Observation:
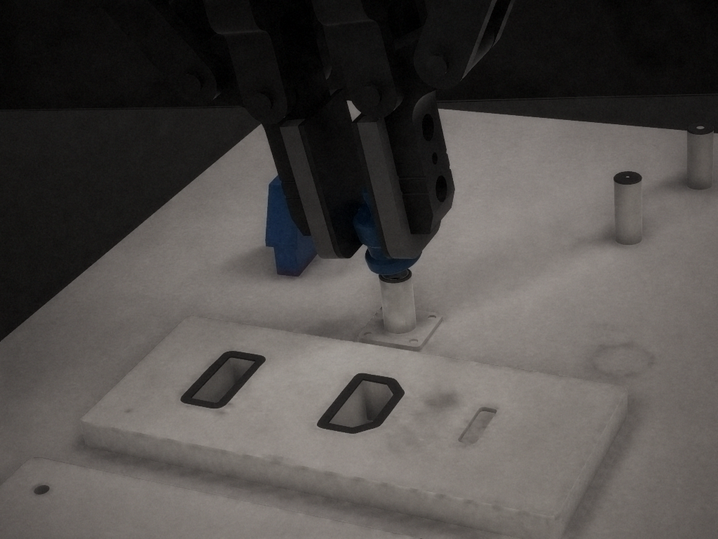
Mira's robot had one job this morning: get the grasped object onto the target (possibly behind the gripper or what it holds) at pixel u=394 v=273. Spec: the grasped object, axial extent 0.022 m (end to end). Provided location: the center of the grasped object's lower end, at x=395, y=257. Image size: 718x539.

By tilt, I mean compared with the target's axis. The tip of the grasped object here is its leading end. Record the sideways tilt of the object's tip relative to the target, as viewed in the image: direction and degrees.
Right, 13°
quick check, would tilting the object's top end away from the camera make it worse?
no
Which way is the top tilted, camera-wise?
Toward the camera.
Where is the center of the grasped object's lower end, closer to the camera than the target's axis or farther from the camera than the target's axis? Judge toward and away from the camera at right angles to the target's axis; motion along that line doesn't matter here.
farther
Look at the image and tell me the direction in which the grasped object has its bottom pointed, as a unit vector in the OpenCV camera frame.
[0.32, 0.75, 0.58]
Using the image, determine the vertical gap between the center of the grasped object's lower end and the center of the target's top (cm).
0.3
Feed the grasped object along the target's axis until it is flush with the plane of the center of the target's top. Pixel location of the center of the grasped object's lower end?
x=396, y=268
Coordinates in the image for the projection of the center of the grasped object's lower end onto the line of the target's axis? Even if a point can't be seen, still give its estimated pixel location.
x=393, y=262
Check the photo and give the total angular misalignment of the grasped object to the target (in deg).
16
